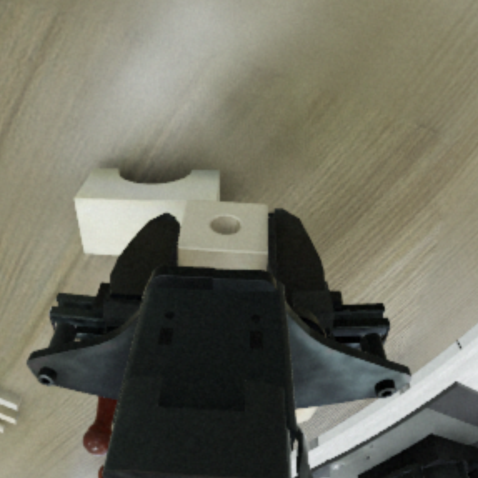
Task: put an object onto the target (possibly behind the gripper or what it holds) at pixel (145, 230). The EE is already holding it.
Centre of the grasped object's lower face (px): (225, 231)
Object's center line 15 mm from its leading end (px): (223, 256)
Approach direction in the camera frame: [0.07, -0.43, 0.90]
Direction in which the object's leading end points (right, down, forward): [0.07, -0.48, 0.87]
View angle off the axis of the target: 36°
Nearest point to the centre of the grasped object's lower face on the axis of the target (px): (140, 245)
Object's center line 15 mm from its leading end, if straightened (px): (223, 254)
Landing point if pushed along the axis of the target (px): (226, 215)

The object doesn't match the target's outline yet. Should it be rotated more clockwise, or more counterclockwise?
It should be rotated more counterclockwise.

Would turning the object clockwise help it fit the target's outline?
No.

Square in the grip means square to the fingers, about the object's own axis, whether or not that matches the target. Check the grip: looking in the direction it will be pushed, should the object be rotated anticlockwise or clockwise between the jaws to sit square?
It should be rotated anticlockwise between the jaws.

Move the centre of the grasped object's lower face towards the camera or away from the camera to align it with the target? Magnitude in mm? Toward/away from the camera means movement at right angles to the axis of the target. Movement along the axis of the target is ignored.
16 mm away
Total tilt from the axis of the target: 3°
